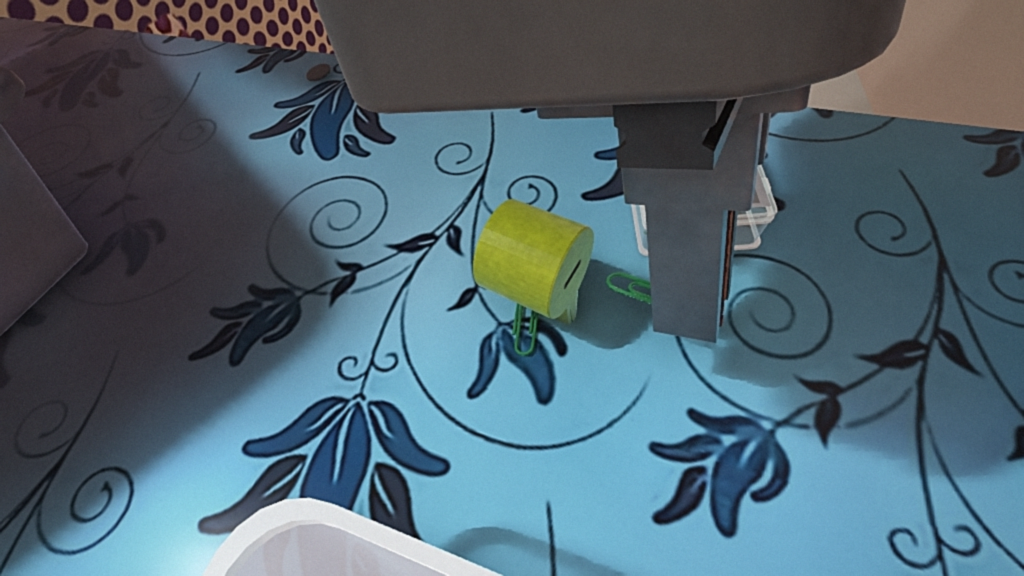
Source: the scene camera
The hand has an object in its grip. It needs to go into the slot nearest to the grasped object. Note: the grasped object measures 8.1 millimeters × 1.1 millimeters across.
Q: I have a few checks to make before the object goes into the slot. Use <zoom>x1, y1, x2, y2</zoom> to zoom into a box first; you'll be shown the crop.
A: <zoom>530, 200, 670, 340</zoom>
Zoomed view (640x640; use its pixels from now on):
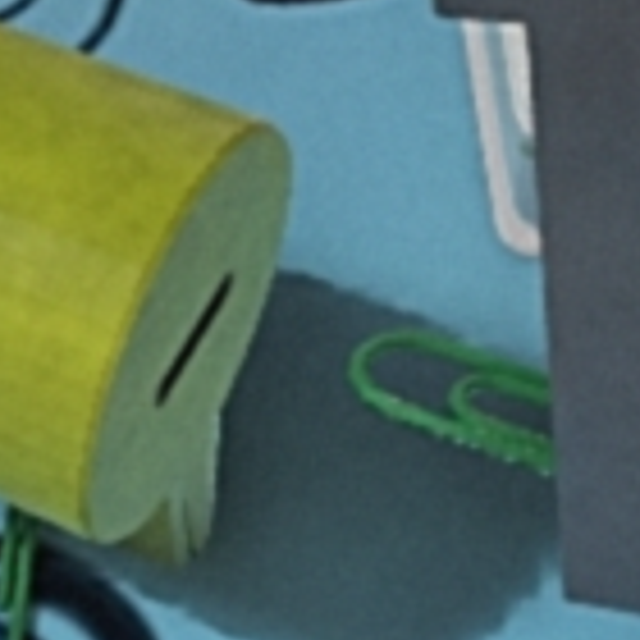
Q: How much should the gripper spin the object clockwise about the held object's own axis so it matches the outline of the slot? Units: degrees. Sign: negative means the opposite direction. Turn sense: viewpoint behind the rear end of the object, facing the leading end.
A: -18.3
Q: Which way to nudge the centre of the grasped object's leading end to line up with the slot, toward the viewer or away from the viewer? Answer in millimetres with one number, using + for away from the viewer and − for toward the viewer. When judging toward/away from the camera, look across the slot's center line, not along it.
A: 1
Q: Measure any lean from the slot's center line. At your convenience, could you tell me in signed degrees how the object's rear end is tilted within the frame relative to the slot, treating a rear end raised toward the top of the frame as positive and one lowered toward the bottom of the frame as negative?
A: +2.3°
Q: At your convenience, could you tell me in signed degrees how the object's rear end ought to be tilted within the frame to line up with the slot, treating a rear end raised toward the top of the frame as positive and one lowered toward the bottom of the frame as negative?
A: -2.3°
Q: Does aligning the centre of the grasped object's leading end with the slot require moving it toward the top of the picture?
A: No
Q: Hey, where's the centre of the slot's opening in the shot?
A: (194, 339)
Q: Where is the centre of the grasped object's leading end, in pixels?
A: (353, 353)
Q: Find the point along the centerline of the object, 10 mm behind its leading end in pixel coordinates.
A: (507, 408)
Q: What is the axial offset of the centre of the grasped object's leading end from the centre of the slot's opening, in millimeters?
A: 10 mm
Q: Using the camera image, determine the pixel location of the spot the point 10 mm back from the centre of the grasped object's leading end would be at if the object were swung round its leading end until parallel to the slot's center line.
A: (505, 415)
